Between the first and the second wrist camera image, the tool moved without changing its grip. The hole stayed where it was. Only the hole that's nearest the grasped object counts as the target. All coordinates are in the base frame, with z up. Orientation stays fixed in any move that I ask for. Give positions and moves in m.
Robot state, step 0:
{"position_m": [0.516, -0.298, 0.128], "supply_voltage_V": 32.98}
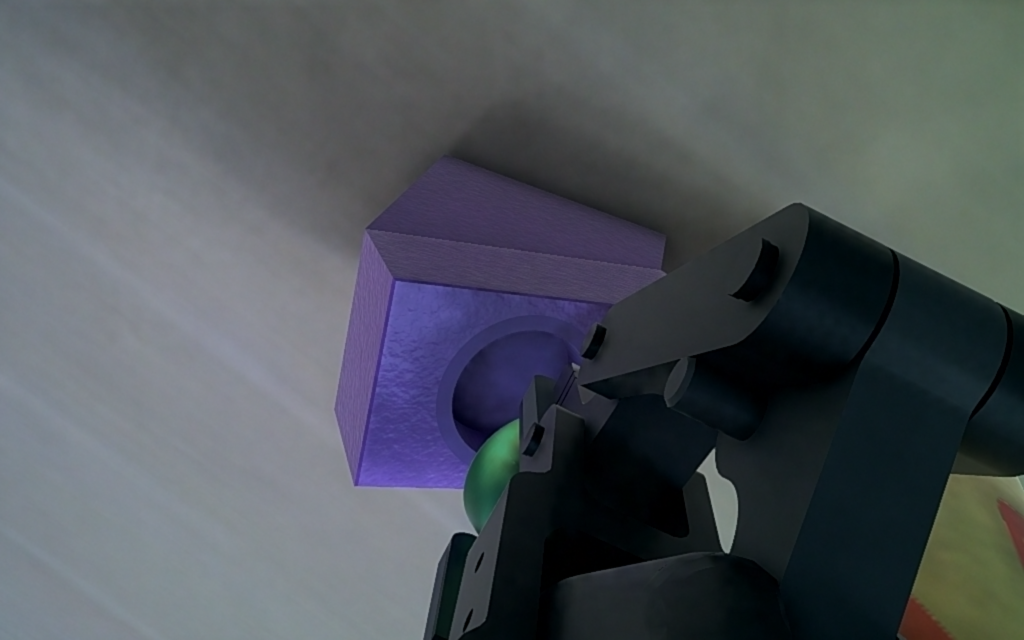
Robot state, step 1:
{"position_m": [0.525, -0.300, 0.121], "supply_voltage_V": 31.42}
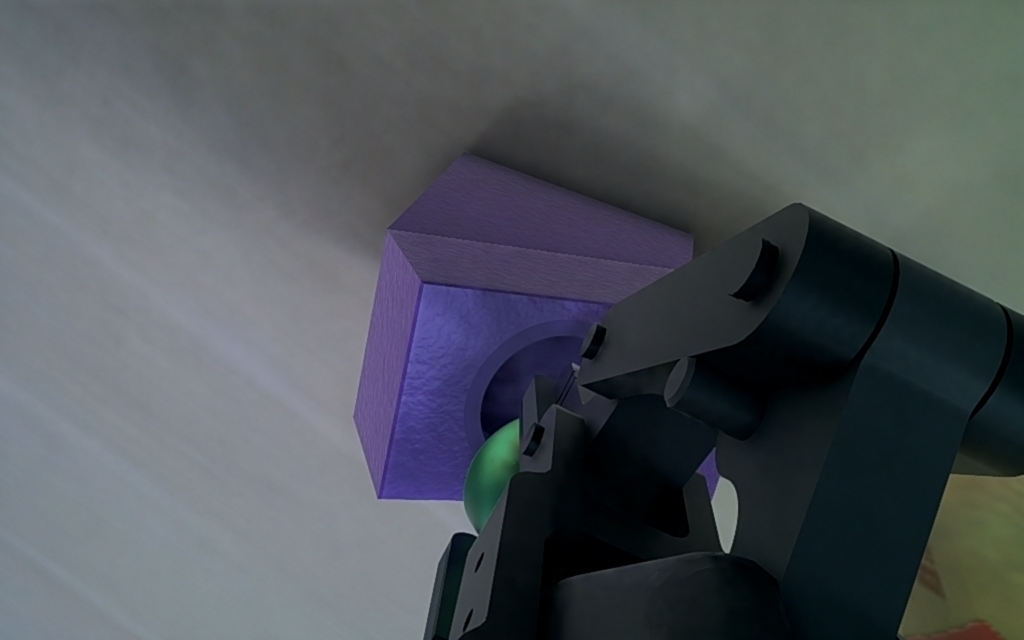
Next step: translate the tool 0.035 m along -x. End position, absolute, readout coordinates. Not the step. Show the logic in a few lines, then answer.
Now at [0.525, -0.300, 0.121]
Move by [-0.035, 0.000, 0.000]
x: 0.525 - 0.035 = 0.490
y: -0.300 + 0.000 = -0.300
z: 0.121 + 0.000 = 0.121
Final answer: [0.490, -0.300, 0.121]
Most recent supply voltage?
31.42 V
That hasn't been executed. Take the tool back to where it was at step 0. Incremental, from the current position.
[-0.009, 0.002, 0.007]
